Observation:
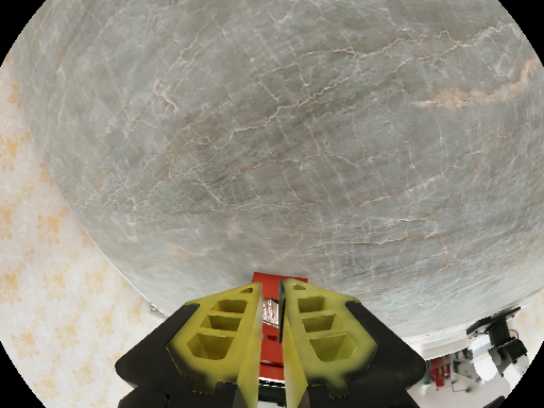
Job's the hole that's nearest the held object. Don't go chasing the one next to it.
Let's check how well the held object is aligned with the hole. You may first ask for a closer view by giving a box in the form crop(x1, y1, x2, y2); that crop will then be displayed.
crop(200, 260, 310, 370)
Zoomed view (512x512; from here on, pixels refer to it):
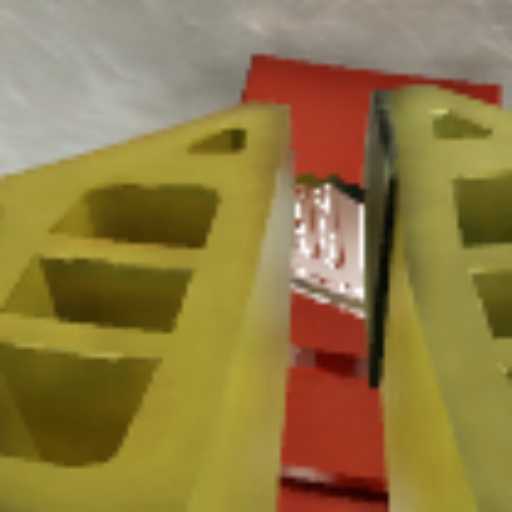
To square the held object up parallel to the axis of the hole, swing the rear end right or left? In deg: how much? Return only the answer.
0 degrees
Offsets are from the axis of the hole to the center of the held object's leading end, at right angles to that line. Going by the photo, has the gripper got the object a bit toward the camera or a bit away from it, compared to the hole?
A bit away from the camera, 3 mm.
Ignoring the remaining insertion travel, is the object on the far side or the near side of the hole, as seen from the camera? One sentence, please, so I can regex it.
It is on the far side.
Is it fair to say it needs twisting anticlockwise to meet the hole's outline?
Yes
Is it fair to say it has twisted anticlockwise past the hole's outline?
No
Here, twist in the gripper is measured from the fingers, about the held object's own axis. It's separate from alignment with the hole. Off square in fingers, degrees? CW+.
+23°
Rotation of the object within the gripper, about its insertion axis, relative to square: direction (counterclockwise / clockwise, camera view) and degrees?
clockwise, 23°
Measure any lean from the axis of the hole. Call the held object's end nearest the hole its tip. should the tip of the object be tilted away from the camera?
no
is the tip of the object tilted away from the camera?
yes
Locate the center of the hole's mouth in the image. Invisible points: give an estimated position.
[340, 364]
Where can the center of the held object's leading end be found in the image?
[337, 301]
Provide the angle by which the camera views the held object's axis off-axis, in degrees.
14
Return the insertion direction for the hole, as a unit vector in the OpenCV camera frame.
[0.02, 0.78, 0.63]
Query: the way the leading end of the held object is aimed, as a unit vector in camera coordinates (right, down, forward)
[0.02, 0.73, 0.69]
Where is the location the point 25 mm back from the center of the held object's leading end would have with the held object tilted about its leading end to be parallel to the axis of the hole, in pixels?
[333, 239]
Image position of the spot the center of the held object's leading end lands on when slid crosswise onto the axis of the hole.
[337, 322]
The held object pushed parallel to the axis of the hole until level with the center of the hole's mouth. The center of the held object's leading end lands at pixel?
[341, 346]
